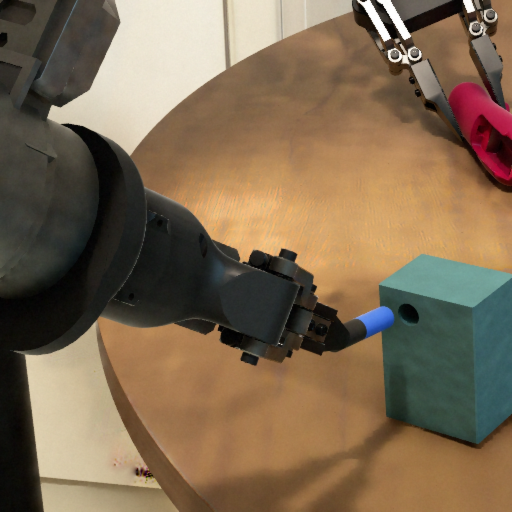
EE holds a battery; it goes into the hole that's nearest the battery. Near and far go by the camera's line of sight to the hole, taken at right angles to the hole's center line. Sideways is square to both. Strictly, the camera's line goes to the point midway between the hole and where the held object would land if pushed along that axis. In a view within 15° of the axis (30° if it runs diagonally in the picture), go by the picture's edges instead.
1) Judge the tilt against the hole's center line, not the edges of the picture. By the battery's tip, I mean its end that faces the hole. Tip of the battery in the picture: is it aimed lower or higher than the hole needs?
lower
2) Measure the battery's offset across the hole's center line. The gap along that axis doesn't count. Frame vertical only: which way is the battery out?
Toward the top
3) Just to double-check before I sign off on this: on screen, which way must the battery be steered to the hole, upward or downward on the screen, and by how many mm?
Downward, 5.4 mm
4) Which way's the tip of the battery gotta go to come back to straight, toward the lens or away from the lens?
Toward
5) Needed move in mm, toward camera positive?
4.3 mm
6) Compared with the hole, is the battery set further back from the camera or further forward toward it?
Further back
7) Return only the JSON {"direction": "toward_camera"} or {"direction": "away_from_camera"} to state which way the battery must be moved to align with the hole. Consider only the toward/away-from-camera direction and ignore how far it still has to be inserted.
{"direction": "toward_camera"}
